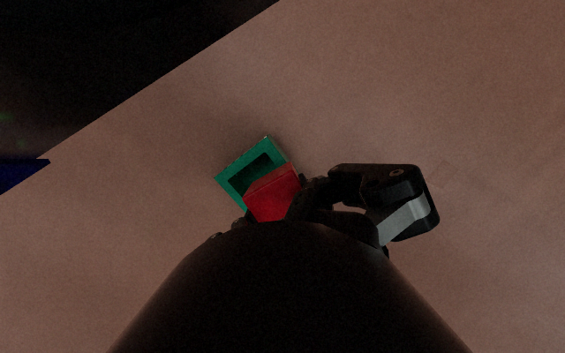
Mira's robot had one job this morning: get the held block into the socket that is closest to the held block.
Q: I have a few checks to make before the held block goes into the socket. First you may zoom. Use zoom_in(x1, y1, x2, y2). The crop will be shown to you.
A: zoom_in(180, 110, 390, 320)
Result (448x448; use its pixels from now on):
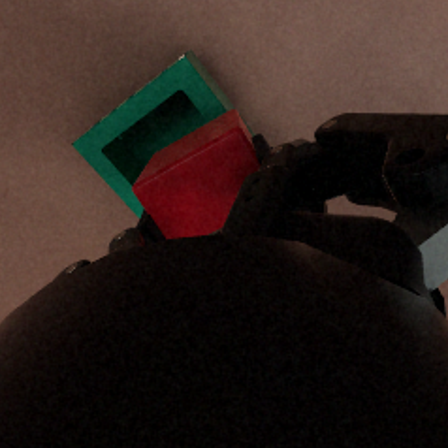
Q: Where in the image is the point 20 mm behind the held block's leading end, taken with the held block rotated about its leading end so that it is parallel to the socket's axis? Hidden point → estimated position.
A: [216, 187]
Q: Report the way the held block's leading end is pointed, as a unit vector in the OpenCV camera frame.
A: [0.01, -0.23, 0.97]
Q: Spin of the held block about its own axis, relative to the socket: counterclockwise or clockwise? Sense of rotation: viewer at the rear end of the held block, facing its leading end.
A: clockwise
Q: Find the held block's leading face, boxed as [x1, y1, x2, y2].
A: [152, 107, 280, 229]
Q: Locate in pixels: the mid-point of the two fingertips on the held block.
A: [215, 182]
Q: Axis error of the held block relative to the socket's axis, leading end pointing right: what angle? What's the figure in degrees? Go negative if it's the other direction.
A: 0.8
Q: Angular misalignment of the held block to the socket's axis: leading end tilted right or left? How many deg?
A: 0.8 degrees right
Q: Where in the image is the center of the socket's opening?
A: [172, 159]
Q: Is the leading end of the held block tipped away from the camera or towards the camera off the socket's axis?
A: away
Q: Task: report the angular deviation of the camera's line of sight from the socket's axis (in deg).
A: 22.5
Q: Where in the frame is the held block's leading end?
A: [216, 170]
